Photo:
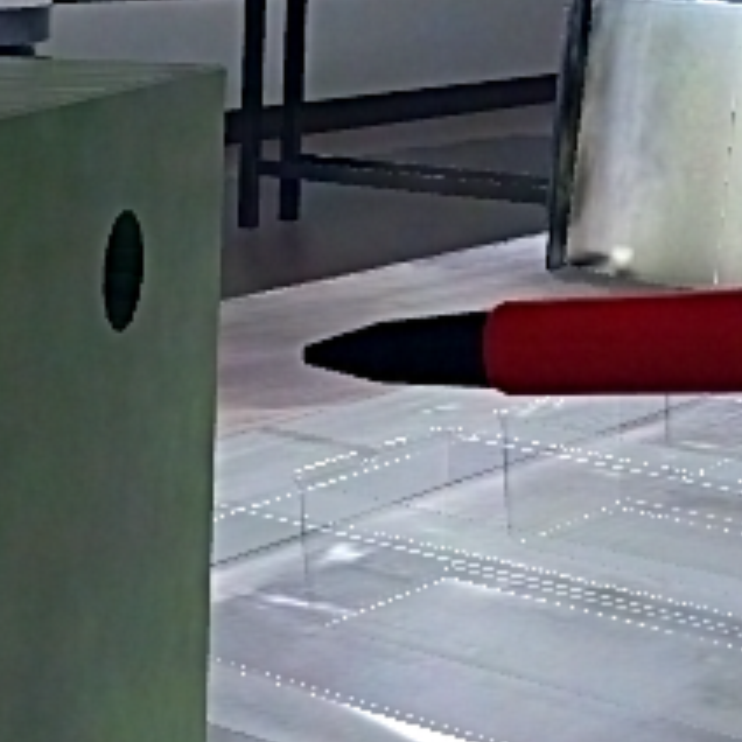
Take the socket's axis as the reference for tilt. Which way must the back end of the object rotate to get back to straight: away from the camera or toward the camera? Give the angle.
Away from the camera, 3°

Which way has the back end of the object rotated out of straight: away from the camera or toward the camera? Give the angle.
Toward the camera, 3°

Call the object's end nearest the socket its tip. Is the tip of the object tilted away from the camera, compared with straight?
Yes

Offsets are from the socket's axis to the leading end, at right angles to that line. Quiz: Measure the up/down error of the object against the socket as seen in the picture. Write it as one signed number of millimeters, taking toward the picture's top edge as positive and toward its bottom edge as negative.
-4.6 mm

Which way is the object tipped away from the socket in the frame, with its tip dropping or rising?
dropping

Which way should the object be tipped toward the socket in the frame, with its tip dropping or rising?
rising
